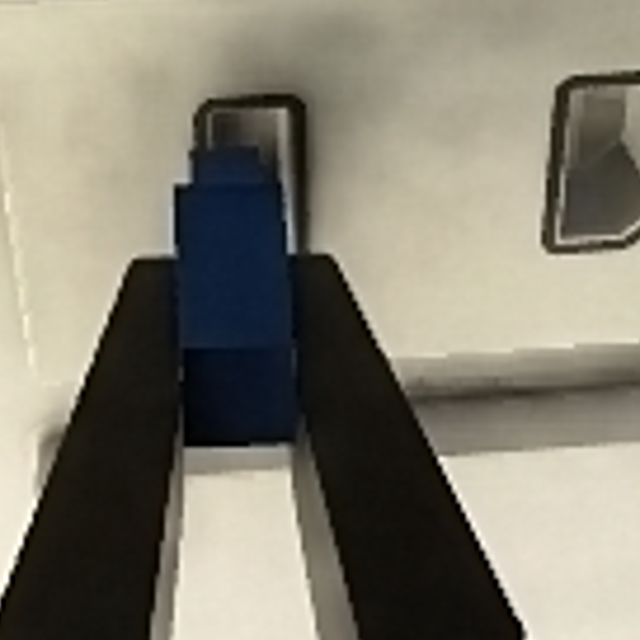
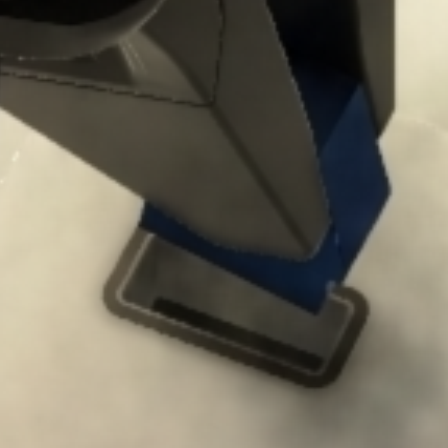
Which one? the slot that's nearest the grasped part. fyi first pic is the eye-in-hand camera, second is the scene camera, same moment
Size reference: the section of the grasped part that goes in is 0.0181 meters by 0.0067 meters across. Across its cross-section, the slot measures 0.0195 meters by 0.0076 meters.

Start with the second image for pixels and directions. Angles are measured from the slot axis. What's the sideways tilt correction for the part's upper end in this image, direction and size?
Left, 9°
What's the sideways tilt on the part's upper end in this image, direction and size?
Right, 9°
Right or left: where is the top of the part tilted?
right
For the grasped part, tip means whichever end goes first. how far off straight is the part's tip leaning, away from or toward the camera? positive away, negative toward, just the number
+3°
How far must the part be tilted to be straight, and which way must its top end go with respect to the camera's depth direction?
3 degrees, top end away from the camera
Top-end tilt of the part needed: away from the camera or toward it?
The top end needs tilting 3° away from the camera.
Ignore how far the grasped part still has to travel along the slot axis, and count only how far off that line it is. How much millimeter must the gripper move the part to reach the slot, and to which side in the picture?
0.7 mm to the left
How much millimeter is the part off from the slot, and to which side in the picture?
0.7 mm to the right
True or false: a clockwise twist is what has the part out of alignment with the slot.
True
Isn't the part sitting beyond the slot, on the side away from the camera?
Yes
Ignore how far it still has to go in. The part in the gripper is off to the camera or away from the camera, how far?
Away from the camera, 3.0 mm.
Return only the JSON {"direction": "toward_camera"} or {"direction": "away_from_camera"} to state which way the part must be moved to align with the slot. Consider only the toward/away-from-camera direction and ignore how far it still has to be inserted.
{"direction": "toward_camera"}
